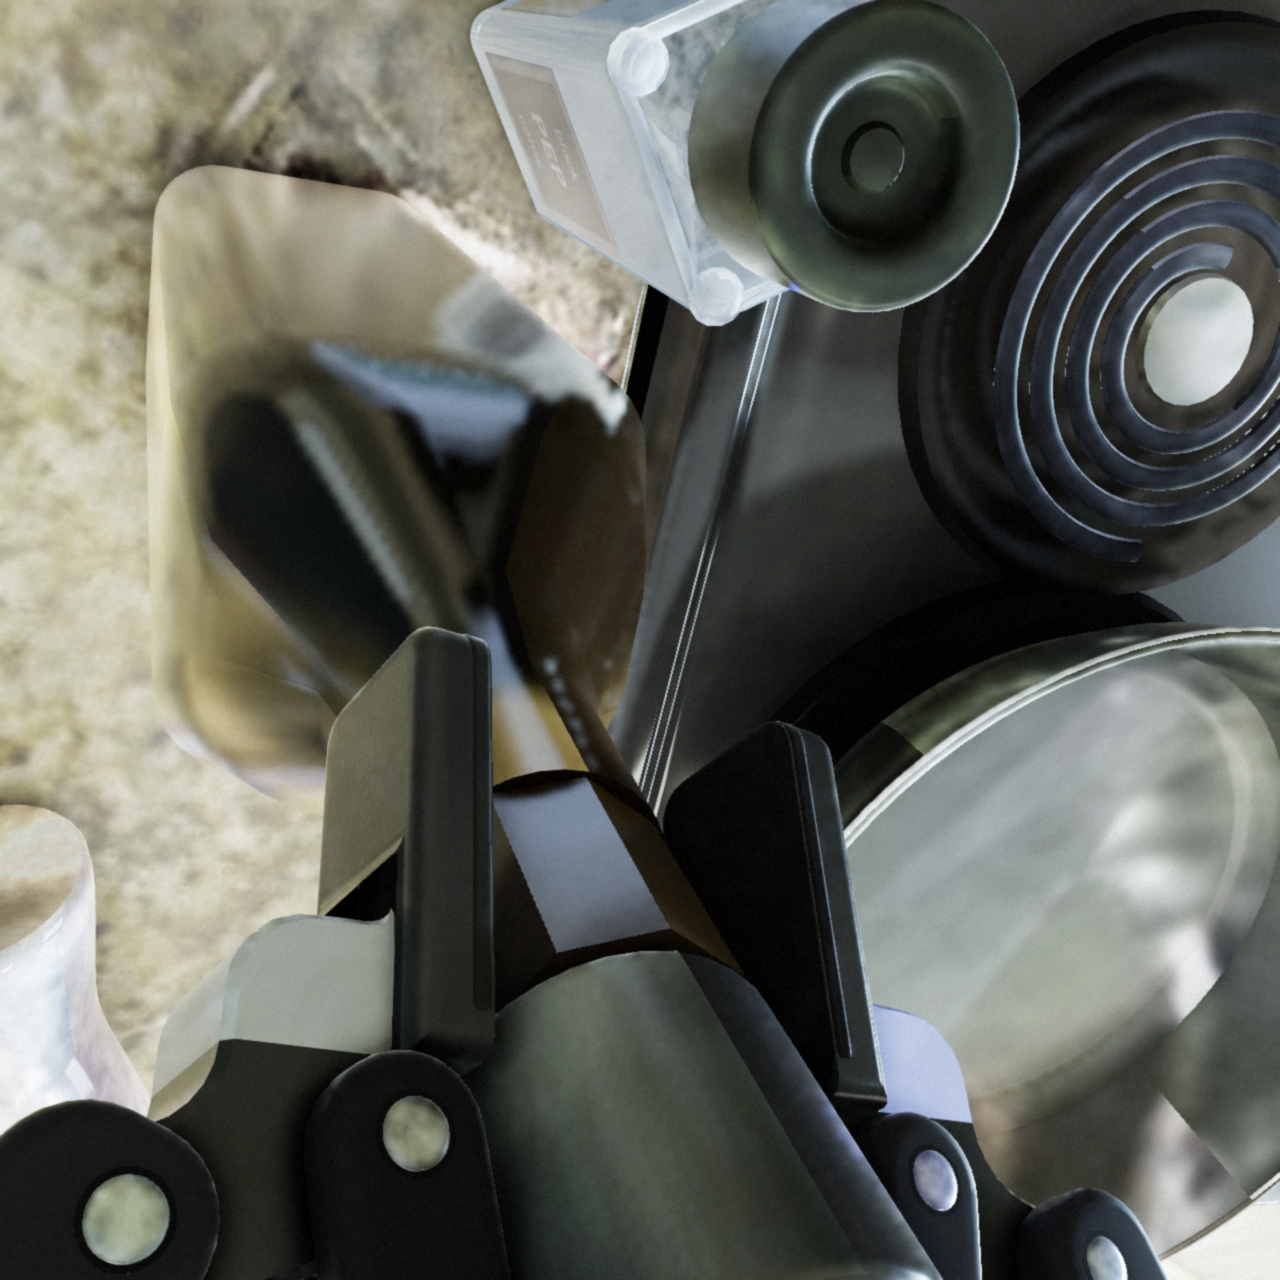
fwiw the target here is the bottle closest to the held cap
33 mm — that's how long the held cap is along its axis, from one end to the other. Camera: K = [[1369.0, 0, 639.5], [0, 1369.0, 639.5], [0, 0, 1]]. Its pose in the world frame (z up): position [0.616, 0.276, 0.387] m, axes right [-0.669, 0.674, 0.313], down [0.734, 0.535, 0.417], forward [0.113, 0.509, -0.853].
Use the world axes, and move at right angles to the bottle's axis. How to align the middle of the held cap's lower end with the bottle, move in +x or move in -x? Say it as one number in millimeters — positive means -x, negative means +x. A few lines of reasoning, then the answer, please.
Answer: Move right ≈ 2.2 mm, along [-0.88, 0.48, 0.00]
Move away from the camera ≈ -0.2 mm, along [0.48, 0.88, 0.00]
x: 2.2 × -0.88 + -0.2 × 0.48 = -2.0 mm
Final answer: +2.0
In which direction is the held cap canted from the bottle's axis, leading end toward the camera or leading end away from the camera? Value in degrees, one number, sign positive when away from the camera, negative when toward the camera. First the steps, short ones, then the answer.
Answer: Leading end at [603, 1087]
10 mm back along its center line: [645, 1179]
If it were straight, that would be at [640, 1176]
The difference has a component of 4.7 px away from the camera
At about 8.67 px/mm, that's 4.7 / 8.67 = 0.5 mm
Its back end leans asin(0.5 / 10) = 3° that way, so its leading end points toward the camera
Final answer: -3
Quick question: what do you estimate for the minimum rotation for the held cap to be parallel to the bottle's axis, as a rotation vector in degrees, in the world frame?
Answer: [3, 0, 0]
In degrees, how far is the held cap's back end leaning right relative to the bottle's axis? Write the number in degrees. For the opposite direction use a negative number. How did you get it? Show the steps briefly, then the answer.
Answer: Leading end at [603, 1087]
10 mm back along its center line: [645, 1179]
If it were straight, that would be at [640, 1176]
The difference has a component of 3.3 px right
At about 12.92 px/mm, that's 3.3 / 12.92 = 0.3 mm
Its back end leans asin(0.3 / 10) = 2° that way, so its leading end points left
Final answer: +2
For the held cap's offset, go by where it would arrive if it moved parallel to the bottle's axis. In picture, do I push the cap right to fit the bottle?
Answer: Yes
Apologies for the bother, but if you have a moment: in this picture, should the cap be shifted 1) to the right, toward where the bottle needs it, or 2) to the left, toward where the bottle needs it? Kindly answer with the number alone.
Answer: 1
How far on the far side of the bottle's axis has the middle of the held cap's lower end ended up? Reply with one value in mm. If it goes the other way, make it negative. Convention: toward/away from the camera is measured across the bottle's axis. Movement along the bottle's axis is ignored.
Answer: +0.2
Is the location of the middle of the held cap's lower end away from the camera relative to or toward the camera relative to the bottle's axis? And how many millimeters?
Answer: 0.2 mm away
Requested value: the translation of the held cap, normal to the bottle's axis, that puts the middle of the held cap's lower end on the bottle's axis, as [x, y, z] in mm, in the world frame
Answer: [-2.0, 0.9, 0.0]
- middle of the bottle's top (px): [616, 1050]
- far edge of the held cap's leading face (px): [649, 1193]
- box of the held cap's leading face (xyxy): [424, 941, 768, 1221]
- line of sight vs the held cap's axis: 50 deg
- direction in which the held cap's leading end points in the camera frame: [-0.35, -0.45, 0.82]
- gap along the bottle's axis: 3.1 mm
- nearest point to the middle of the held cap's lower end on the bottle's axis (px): [627, 1075]
